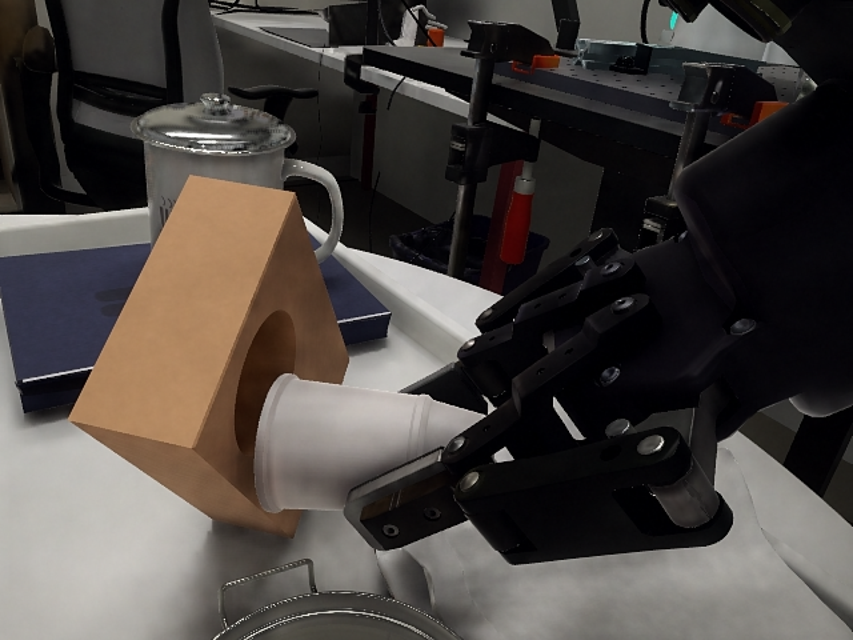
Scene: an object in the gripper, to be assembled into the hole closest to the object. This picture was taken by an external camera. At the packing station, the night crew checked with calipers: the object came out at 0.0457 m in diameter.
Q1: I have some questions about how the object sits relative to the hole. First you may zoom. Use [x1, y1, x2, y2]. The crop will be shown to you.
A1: [100, 170, 570, 640]
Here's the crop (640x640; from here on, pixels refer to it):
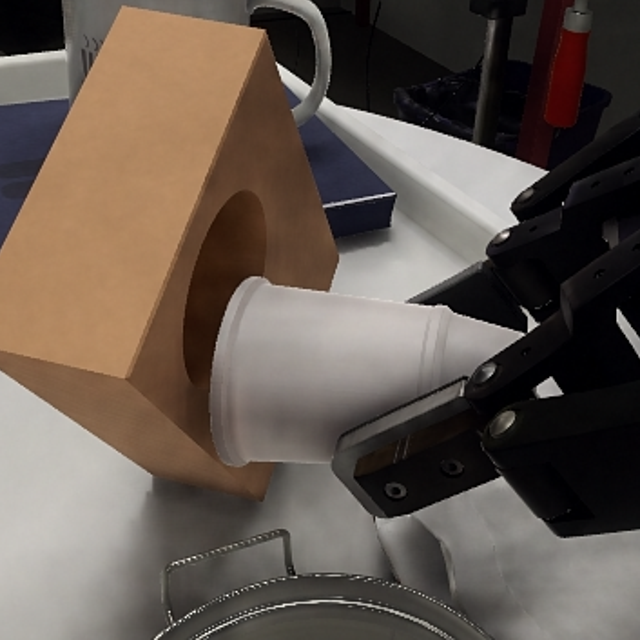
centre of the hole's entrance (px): (228, 289)
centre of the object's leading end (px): (243, 369)
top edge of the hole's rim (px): (253, 192)
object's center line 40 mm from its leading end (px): (403, 383)
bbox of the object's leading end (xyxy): [209, 277, 271, 465]
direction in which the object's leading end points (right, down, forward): [-0.99, -0.06, 0.12]
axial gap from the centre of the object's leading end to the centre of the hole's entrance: 7 mm
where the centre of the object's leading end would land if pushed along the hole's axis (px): (216, 363)
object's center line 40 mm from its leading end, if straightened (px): (400, 404)
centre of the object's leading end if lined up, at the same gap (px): (255, 294)
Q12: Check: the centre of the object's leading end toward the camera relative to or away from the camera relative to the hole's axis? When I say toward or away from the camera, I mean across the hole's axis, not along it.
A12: away
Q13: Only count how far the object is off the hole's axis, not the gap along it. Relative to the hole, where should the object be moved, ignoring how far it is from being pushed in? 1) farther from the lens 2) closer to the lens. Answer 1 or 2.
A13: 2
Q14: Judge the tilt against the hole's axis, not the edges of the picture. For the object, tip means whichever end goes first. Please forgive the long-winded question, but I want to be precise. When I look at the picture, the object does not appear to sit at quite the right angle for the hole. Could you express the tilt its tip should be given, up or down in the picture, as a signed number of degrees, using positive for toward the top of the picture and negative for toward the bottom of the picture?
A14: +7°
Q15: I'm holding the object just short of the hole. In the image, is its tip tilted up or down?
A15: Down
